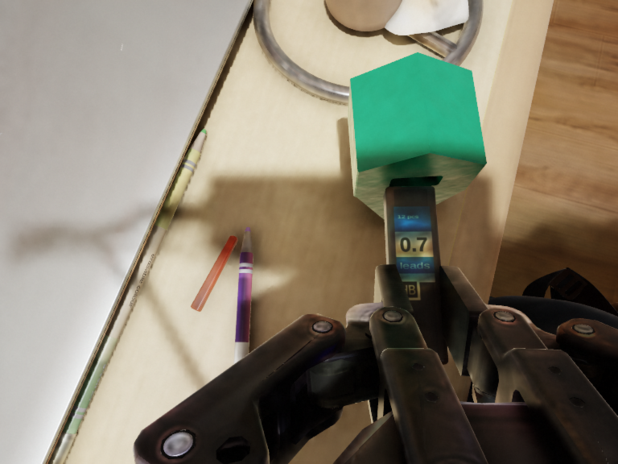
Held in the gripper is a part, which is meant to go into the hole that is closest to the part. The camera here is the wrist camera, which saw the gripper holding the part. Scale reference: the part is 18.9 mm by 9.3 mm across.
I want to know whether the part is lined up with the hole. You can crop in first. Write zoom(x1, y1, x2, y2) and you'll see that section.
zoom(290, 140, 510, 360)
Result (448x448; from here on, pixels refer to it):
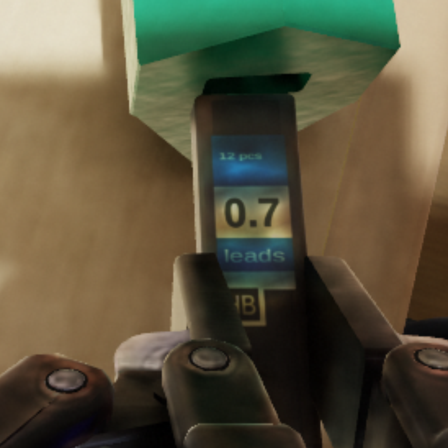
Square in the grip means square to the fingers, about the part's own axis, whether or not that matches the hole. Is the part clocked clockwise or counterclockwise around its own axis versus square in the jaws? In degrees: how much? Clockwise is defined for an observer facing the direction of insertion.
0°
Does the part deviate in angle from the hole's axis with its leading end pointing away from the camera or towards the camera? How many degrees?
away, 1°
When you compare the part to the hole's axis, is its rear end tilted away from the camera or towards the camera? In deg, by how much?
towards, 1°
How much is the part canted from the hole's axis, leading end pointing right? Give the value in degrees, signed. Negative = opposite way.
2
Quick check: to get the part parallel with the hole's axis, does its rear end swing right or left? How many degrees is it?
right, 2°
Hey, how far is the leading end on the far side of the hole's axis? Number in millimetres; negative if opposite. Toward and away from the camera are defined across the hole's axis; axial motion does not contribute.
1
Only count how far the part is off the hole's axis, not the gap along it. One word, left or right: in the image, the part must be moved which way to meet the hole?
right
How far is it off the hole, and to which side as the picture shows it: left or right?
3 mm to the left
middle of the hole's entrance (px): (255, 85)
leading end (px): (241, 100)
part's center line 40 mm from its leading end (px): (254, 309)
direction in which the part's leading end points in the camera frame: [0.00, -0.96, 0.27]
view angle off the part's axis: 69°
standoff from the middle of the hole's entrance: 3 mm
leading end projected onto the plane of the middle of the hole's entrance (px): (239, 88)
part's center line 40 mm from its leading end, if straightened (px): (264, 309)
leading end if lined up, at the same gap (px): (256, 97)
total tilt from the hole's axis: 3°
